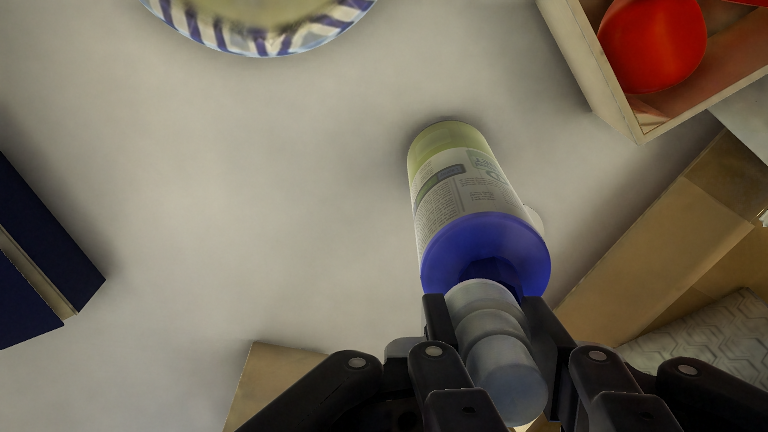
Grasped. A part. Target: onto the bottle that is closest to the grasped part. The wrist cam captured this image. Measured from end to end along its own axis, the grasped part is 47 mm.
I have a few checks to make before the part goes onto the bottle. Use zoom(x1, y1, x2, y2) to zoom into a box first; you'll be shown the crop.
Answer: zoom(330, 162, 600, 432)
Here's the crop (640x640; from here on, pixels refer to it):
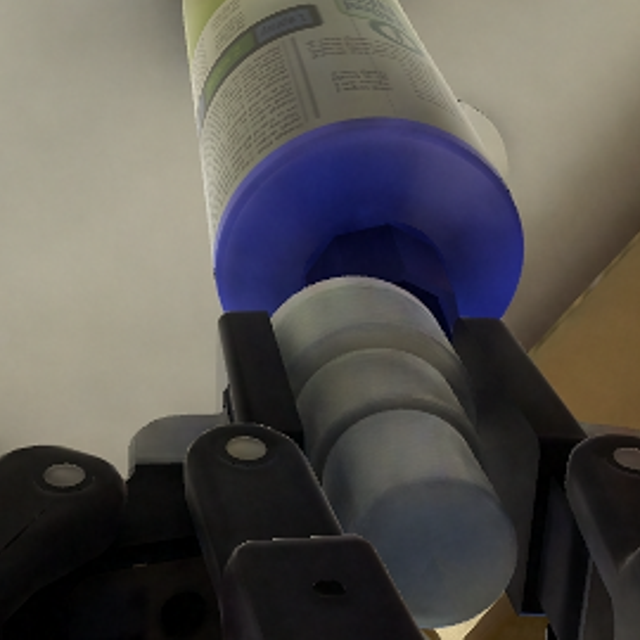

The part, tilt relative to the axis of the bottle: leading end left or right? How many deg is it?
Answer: Left, 4°

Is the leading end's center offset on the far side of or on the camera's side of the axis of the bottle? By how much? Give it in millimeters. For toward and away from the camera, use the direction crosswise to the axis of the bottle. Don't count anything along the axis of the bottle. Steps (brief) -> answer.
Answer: Leading end at [349, 368], bottle at [390, 335]
Gap along the axis ≈ 11.9 mm
Pushed straight on, it lands at [336, 318]
Its miss has a component of 29.6 px towards the camera
Scale that way ≈ 5.43 px/mm
Offset = 29.6 / 5.43 = 5.5 mm
Final answer: Camera's side, 5.5 mm

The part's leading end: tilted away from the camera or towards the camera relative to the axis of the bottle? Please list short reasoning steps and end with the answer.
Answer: If it were straight, the part would be seen about 39° from end-on
It's seen about 25° from end-on
Its tail end leans 39 - 25 = 14° towards the camera, so its leading end points away from the camera
Final answer: Away

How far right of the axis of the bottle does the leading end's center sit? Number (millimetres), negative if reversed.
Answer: -7.0

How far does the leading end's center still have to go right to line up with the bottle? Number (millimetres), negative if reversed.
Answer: 7.0

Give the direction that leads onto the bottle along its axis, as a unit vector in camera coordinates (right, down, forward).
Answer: [0.00, -0.45, 0.89]

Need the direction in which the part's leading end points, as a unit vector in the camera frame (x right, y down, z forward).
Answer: [0.00, -0.21, 0.98]

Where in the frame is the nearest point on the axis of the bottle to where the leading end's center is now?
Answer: [406, 385]
